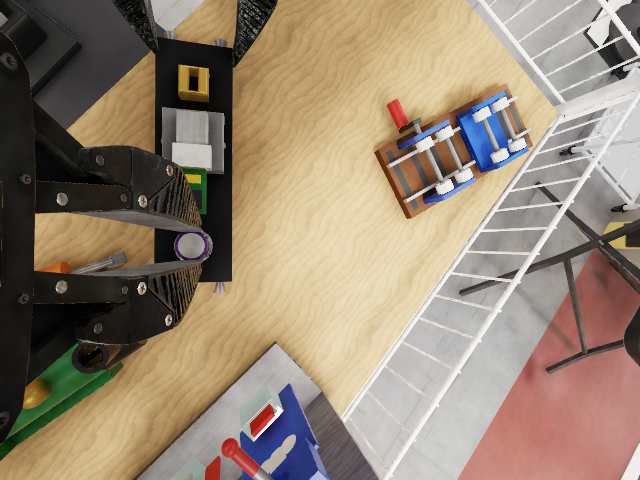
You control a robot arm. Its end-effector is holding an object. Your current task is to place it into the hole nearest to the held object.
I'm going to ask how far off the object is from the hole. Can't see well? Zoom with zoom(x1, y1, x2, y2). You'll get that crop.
zoom(140, 190, 240, 290)
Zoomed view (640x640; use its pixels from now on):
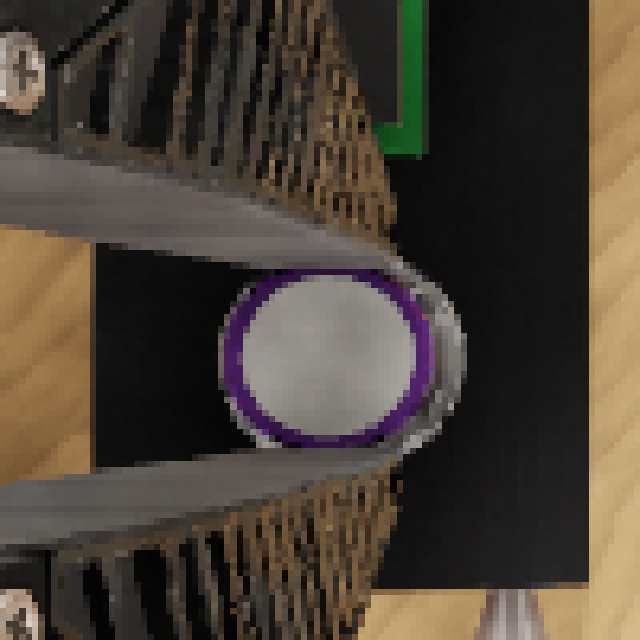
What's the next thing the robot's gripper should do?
It's lined up and straight, so push it straight in.
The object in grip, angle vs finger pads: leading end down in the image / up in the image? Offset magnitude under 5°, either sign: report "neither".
neither
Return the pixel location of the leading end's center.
(335, 357)
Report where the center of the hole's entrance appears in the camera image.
(341, 359)
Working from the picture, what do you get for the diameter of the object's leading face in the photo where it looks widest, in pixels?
202 px
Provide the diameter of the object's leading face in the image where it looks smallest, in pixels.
188 px
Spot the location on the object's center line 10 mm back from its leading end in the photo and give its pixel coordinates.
(329, 356)
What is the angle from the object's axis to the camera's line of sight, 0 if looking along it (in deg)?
3.3°
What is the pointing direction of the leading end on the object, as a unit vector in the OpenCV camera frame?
[-0.30, 0.03, 0.95]
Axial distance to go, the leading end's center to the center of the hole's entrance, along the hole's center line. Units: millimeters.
Hard to tell from nearly end-on: probably 0 to 19 mm. A look from the side would help.
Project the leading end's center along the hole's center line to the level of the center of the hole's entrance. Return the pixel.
(345, 355)
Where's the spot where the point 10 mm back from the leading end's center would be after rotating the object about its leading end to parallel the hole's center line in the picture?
(325, 358)
